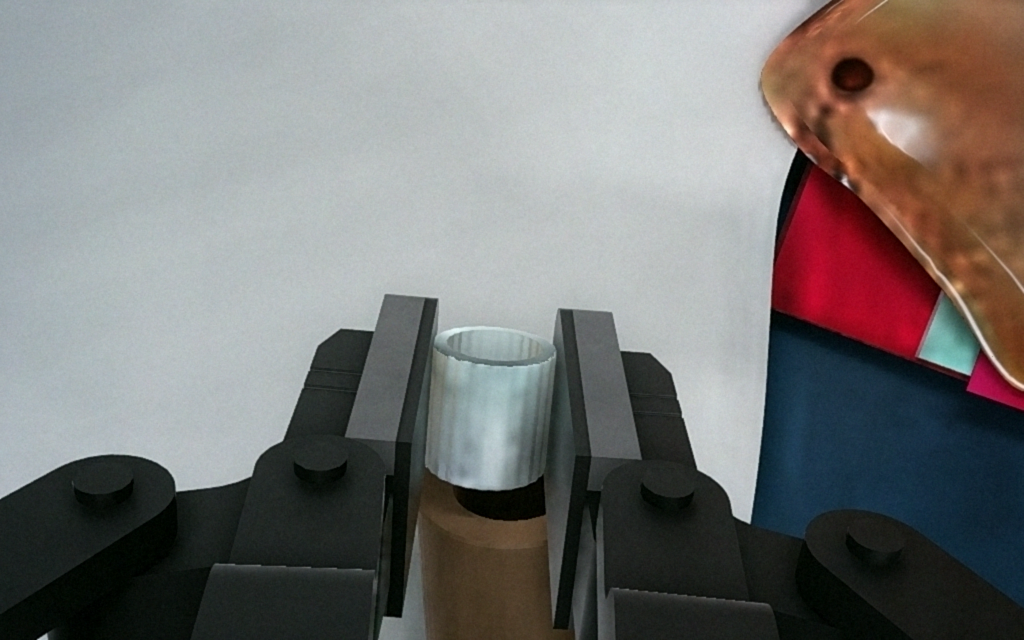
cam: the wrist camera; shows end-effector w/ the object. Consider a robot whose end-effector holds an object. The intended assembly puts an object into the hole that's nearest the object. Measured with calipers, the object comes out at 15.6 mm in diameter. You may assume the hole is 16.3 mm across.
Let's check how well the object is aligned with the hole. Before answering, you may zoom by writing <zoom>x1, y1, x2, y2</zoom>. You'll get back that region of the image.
<zoom>270, 240, 660, 630</zoom>
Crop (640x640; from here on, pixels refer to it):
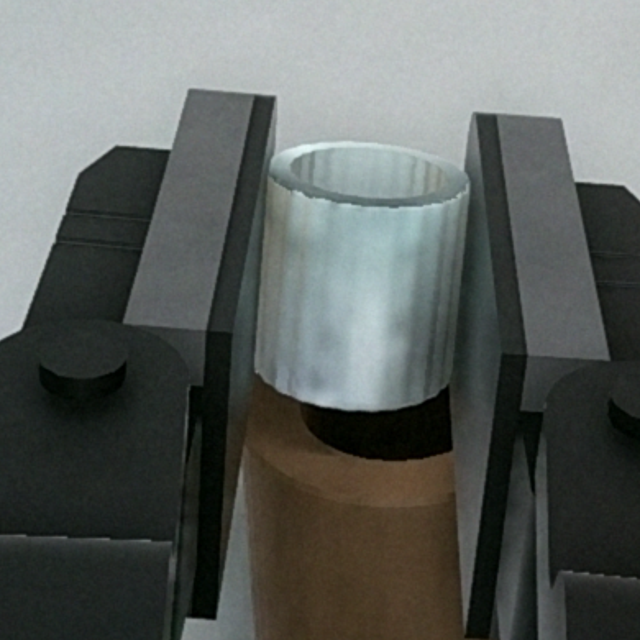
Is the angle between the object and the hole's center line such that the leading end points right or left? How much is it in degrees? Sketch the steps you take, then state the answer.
Leading end at (351, 372)
10 mm back along its center line: (362, 252)
If it were straight, that would be at (346, 261)
The difference has a component of 15.6 px right
At about 13.11 px/mm, that's 15.6 / 13.11 = 1.2 mm
Its rear end leans asin(1.2 / 10) = 7° that way, so its leading end points left
So: Left, 7°
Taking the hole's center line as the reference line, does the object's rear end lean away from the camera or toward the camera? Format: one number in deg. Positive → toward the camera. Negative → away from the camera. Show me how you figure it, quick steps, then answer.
If it were straight, the object would be seen about 57° from end-on
It's seen about 66° from end-on
Its rear end leans 66 - 57 = 9° away from the camera, so its leading end points toward the camera
So: -9
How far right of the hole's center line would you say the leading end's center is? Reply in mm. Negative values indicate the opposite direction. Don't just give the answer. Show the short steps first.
Leading end at (351, 372), hole at (398, 402)
Gap along the axis ≈ 7.7 mm
Pushed straight in, it lands at (354, 452)
Its miss has a component of 45.4 px left
Scale that way ≈ 12.27 px/mm
Offset = 45.4 / 12.27 = 3.7 mm
So: -3.7
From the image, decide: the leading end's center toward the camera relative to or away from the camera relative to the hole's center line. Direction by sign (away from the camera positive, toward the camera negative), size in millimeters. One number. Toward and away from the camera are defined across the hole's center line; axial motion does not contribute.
-6.9
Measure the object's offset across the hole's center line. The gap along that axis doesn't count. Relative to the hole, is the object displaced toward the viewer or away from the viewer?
Toward the viewer
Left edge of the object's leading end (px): (250, 364)
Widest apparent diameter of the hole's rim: 197 px
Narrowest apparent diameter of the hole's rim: 112 px
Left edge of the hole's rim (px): (299, 406)
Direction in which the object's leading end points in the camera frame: [-0.09, 0.95, 0.29]
